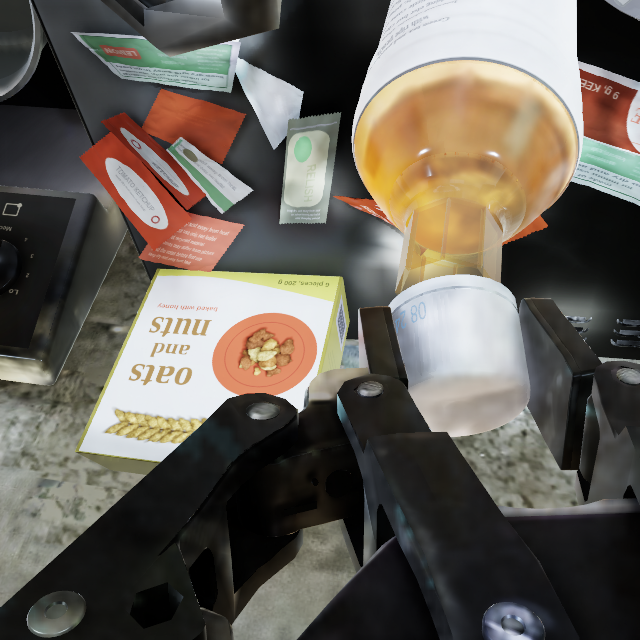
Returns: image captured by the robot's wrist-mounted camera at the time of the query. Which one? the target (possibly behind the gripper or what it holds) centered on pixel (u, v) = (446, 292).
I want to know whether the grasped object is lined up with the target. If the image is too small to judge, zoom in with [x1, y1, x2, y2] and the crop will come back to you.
[350, 230, 600, 480]
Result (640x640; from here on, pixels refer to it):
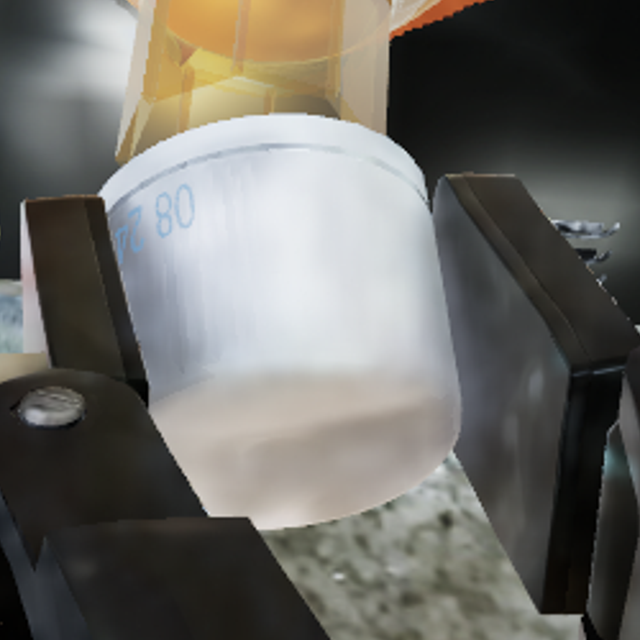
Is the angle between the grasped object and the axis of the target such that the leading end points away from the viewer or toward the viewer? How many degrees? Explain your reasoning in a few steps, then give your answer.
If it were straight, the grasped object would be seen about 50° from end-on
It's seen about 54° from end-on
Its back end leans 54 - 50 = 4° away from the viewer, so its leading end points toward the viewer
Answer: 4 degrees toward
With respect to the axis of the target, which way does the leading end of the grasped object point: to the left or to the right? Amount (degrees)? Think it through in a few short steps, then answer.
Leading end at (255, 220)
20 mm back along its center line: (280, 409)
If it were straight, that would be at (241, 400)
The difference has a component of 40.5 px to the right
At about 11.98 px/mm, that's 40.5 / 11.98 = 3.4 mm
Its back end leans asin(3.4 / 20) = 10° that way, so its leading end points to the left
Answer: 10 degrees left
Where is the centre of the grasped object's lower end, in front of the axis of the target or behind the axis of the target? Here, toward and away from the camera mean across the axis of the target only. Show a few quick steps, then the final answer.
Leading end at (255, 220), target at (246, 160)
Gap along the axis ≈ 10.7 mm
Pushed straight on, it lands at (261, 134)
Its miss has a component of 27.5 px toward the viewer
Scale that way ≈ 7.04 px/mm
Offset = 27.5 / 7.04 = 3.9 mm
Answer: In front
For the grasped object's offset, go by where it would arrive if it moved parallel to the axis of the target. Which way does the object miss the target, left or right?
right
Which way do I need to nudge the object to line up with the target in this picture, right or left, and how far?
Left, 1.2 mm
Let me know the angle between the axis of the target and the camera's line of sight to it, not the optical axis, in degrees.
48
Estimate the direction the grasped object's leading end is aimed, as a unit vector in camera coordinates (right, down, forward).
[-0.01, -0.81, 0.59]
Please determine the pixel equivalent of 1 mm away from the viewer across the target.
6.9
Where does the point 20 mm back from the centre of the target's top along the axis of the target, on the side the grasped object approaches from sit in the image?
(232, 325)
